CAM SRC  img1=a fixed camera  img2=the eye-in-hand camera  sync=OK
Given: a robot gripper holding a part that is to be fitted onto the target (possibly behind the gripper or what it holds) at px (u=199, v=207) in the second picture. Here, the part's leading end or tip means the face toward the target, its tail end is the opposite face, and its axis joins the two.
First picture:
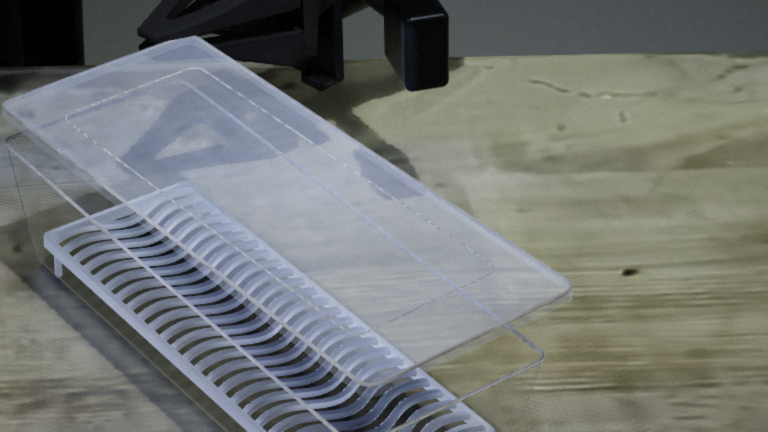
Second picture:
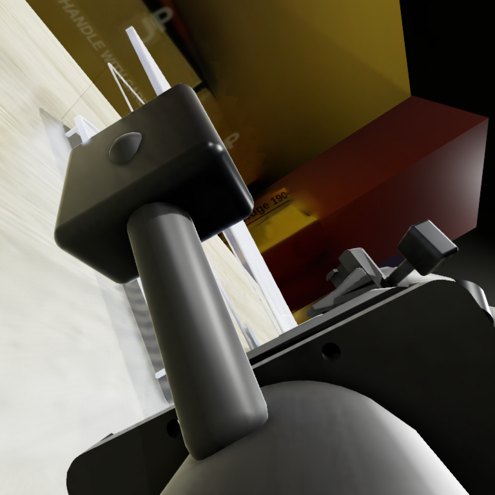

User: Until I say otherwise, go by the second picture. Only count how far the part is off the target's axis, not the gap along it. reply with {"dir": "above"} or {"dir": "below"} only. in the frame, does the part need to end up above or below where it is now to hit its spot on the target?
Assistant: {"dir": "below"}
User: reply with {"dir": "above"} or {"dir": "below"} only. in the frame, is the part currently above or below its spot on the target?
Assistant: {"dir": "above"}
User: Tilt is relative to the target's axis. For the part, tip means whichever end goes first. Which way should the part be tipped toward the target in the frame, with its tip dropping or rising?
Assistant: dropping
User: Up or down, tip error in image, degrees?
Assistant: Up 3.2°
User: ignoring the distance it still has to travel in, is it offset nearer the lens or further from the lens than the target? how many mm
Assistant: nearer the lens, 6 mm
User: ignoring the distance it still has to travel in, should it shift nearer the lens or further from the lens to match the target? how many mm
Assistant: further from the lens, 6 mm
